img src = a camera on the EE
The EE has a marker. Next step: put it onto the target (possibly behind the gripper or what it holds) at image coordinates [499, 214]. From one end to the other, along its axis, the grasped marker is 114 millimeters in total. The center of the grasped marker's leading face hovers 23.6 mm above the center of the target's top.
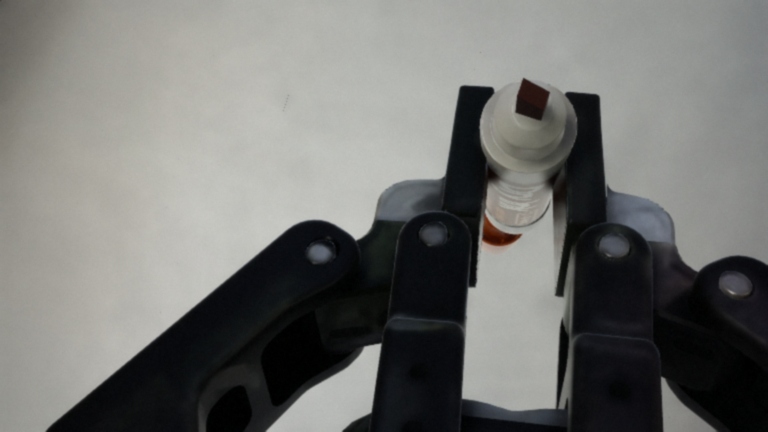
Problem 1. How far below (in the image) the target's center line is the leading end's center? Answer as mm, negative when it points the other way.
2.2
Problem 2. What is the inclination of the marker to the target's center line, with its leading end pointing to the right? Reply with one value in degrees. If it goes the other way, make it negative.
2
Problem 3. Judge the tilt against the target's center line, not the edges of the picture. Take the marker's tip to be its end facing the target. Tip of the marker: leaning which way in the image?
Right
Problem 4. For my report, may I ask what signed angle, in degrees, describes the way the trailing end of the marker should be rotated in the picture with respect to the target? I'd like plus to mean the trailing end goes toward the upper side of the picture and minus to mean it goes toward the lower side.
+5°
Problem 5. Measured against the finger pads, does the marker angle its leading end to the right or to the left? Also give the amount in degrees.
1 degree right
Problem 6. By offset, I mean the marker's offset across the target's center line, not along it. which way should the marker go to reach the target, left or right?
left
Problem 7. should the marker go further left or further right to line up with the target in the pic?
further left
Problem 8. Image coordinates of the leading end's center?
(515, 203)
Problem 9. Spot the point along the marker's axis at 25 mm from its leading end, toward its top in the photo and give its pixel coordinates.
(517, 188)
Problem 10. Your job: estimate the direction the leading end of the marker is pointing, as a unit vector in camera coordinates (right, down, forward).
[0.13, 0.13, 0.98]
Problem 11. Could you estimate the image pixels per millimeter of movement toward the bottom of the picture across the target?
3.1
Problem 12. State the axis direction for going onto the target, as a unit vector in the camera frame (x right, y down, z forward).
[0.09, 0.22, 0.97]
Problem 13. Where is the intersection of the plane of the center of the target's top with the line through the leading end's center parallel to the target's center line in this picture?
(510, 221)
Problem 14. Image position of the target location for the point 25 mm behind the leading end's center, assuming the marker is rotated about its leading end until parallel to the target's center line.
(521, 179)
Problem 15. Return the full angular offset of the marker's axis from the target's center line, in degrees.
6
